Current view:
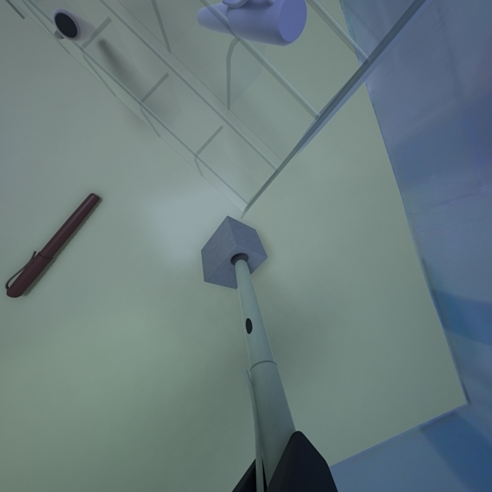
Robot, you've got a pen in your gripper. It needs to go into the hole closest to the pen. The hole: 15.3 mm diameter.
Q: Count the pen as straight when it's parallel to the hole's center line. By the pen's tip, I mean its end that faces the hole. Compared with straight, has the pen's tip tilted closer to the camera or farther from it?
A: Farther from the camera.

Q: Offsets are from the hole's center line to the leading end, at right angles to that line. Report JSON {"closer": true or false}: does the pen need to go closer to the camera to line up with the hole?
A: {"closer": true}

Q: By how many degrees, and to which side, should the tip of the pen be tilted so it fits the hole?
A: 3° to the left

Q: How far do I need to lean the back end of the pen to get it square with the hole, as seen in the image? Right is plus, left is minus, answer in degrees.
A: 3°
